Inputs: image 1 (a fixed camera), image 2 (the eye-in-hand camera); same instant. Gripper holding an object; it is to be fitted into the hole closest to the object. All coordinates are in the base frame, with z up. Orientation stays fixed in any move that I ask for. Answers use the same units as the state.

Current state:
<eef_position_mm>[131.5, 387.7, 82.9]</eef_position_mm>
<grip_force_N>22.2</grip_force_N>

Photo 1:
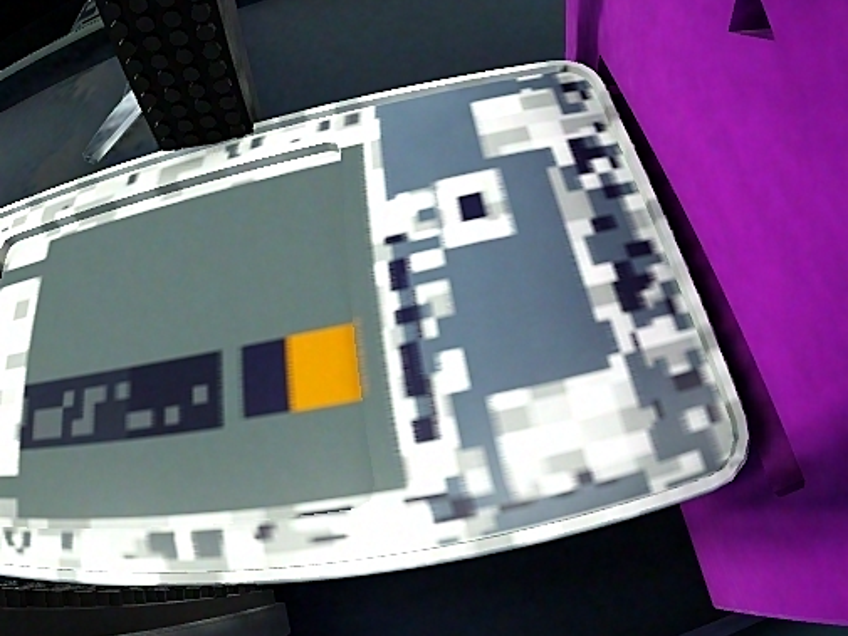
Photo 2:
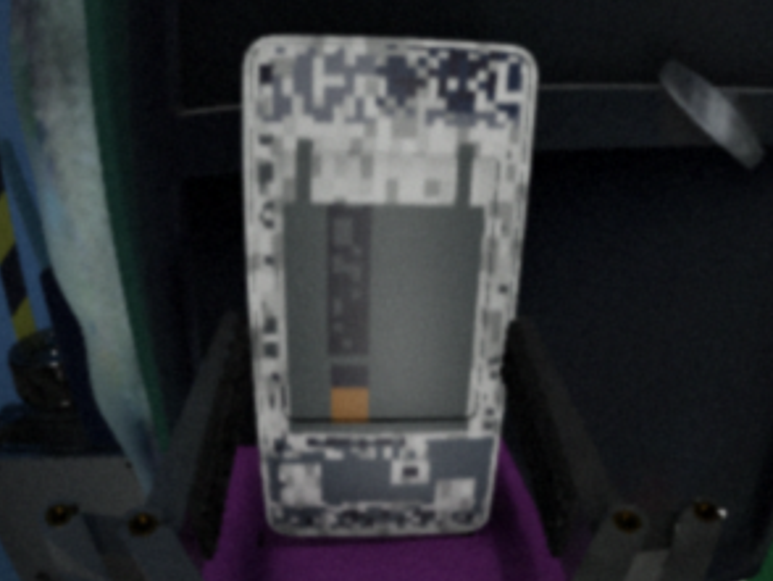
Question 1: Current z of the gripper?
82.9 mm
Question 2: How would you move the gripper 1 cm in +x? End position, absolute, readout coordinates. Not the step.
[141.5, 387.7, 82.9]
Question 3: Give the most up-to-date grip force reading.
22.2 N
